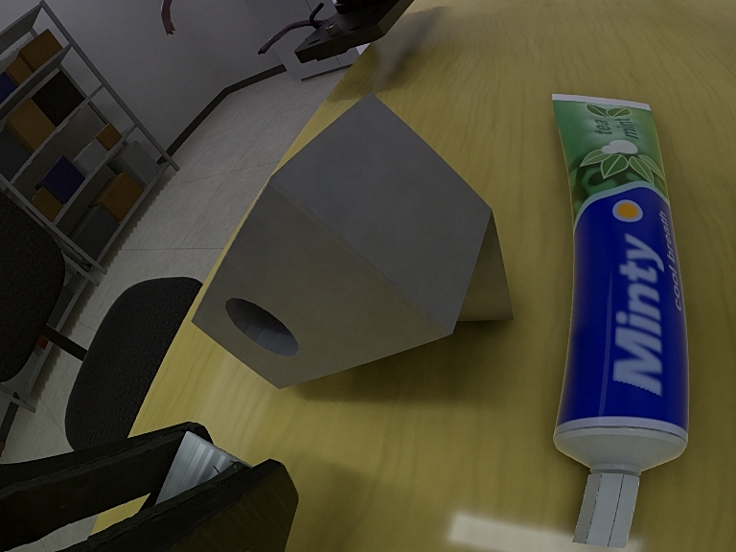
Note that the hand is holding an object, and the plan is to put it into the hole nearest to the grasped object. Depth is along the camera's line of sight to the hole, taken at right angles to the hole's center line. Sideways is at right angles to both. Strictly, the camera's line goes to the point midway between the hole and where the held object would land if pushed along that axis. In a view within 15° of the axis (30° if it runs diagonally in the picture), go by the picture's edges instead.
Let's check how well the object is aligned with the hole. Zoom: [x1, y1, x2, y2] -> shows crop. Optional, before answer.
[80, 192, 440, 552]
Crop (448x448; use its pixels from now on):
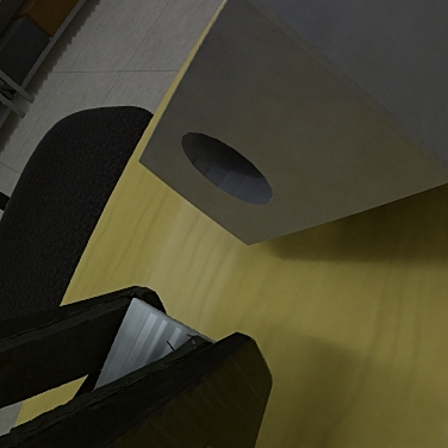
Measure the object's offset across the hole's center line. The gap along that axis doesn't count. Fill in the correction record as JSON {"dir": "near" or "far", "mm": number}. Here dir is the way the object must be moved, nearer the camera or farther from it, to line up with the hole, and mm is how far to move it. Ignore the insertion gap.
{"dir": "far", "mm": 9}
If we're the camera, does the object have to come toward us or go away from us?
away from us
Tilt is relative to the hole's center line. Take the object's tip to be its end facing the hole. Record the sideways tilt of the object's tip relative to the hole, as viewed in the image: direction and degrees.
Left, 4°
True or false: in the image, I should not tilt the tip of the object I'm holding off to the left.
True
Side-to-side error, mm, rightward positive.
8 mm
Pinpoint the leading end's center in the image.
(184, 324)
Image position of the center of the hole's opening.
(225, 170)
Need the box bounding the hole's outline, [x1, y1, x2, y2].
[181, 132, 272, 204]
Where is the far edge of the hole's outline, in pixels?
(217, 186)
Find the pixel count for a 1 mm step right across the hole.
5.3
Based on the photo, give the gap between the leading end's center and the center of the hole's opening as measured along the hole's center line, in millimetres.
29 mm
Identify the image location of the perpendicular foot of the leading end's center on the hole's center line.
(138, 297)
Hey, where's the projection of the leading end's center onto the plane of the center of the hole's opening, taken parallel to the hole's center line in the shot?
(275, 180)
